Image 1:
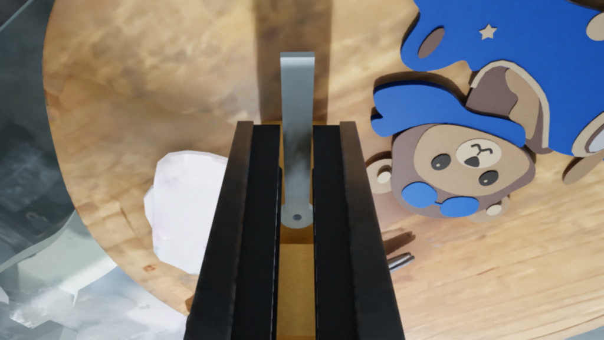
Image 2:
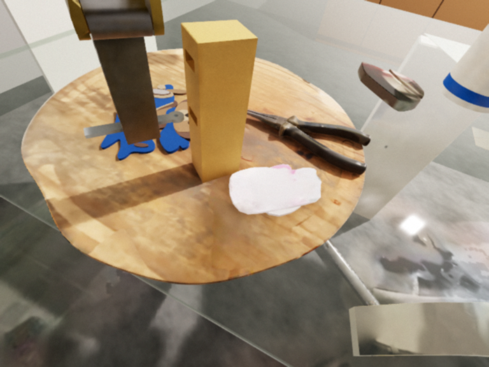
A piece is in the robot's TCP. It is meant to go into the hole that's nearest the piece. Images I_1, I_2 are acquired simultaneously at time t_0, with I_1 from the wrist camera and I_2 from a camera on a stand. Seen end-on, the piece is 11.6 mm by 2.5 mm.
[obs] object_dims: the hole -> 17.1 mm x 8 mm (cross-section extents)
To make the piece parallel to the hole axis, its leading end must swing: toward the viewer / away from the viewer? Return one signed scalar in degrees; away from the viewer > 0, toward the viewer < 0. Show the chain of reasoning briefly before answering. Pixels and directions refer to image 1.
Leading end at [297, 225]
50 mm back along its center line: [297, 107]
If it were straight, that would be at [297, 104]
The difference has a component of 2.8 px toward the viewer
At about 2.2 px/mm, that's 2.8 / 2.2 = 1.3 mm
Its tail end leans asin(1.3 / 50) = 1° that way, so its leading end points away from the viewer
Answer: -1
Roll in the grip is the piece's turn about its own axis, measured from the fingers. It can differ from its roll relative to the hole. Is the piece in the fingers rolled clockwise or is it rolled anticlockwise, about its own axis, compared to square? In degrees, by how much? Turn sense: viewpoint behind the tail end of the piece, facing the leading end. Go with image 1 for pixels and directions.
Anticlockwise, 2°
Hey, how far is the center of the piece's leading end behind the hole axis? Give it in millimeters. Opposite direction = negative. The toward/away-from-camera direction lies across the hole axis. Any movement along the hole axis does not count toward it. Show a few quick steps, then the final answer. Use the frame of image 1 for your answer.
Image 1: leading end at [297, 225], hole at [296, 235]
Image 2: leading end at [183, 115], hole at [193, 116]
Let g be the gap along the axis, d the offset away from image 1's camera, and s the offset to the right in image 1
s ≈ 0.3 mm
In image 1 it looks 3.1 mm out along the axis: 0.64 g + 0.77 d = 3.1
In image 2 it looks 6.8 mm out along the axis: 0.97 g + 0.15 d + 0.2 s = 6.8
Solving: g = 7.3 mm, d = -2.0 mm
Answer: -2.0
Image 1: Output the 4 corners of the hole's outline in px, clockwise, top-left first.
[272, 226], [320, 226], [320, 244], [271, 243]
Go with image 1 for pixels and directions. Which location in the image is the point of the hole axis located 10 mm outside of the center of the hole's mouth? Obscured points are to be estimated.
[296, 215]
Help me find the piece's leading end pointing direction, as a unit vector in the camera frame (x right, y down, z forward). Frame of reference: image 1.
[-0.01, 0.71, 0.70]
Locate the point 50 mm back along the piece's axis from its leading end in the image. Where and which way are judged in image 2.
[111, 128]
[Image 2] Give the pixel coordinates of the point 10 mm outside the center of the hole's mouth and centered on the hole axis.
[180, 118]
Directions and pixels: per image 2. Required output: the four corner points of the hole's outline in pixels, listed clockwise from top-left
[189, 105], [197, 118], [197, 126], [189, 114]
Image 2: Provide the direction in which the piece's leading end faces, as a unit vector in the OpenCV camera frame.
[0.88, -0.28, 0.39]
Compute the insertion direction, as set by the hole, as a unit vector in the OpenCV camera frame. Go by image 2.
[0.88, -0.30, 0.37]
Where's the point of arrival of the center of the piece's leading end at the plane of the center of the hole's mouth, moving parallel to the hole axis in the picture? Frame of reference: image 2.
[192, 113]
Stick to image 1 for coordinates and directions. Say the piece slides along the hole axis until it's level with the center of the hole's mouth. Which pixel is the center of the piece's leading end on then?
[296, 239]
